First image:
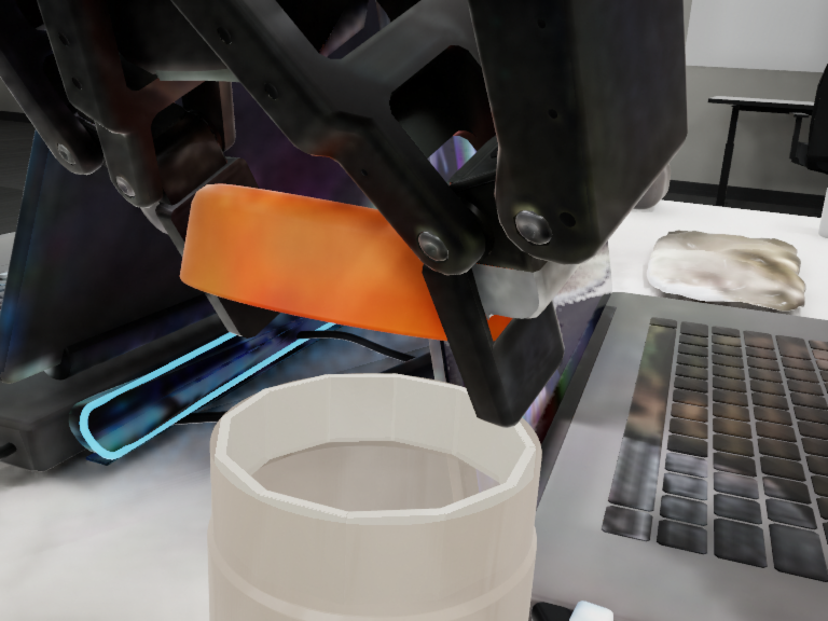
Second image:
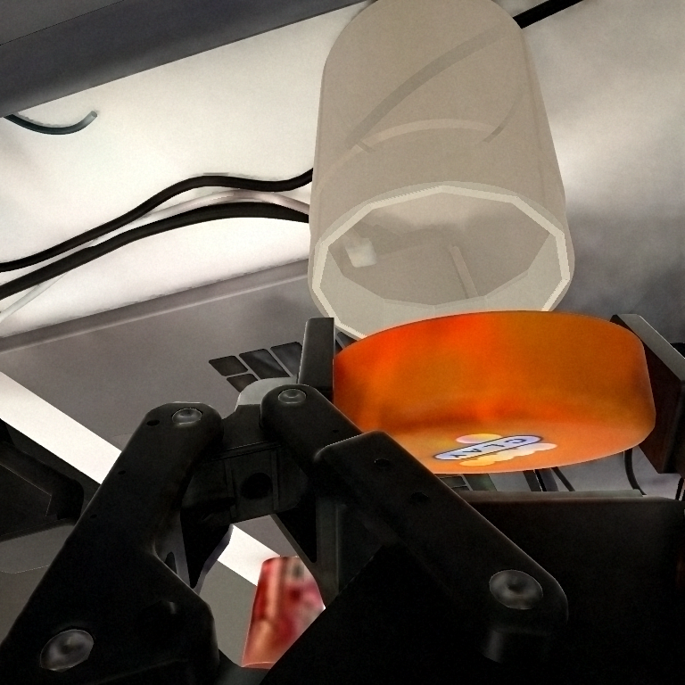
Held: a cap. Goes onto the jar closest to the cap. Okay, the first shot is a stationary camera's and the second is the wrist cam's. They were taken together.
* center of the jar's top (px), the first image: [376, 432]
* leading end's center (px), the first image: [359, 307]
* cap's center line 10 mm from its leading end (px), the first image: [367, 259]
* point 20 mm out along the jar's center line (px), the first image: [379, 340]
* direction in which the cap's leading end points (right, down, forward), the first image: [-0.18, 0.98, 0.08]
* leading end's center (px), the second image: [478, 369]
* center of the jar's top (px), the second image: [438, 283]
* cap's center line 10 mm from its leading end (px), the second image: [482, 410]
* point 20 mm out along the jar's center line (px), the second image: [442, 347]
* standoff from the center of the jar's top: 24 mm
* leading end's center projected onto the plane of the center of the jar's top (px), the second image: [470, 291]
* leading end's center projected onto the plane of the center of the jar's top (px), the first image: [355, 415]

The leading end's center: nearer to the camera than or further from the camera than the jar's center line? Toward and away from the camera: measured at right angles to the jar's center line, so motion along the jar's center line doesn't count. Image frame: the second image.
further

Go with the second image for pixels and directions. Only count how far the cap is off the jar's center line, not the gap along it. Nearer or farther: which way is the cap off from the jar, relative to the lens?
Farther

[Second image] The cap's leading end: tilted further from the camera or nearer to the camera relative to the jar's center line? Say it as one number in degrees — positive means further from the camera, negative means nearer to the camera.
-15

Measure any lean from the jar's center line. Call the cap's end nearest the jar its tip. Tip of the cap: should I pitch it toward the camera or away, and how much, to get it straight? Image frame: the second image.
Away, 15°

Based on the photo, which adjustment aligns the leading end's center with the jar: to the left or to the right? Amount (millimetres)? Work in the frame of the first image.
right, 4 mm
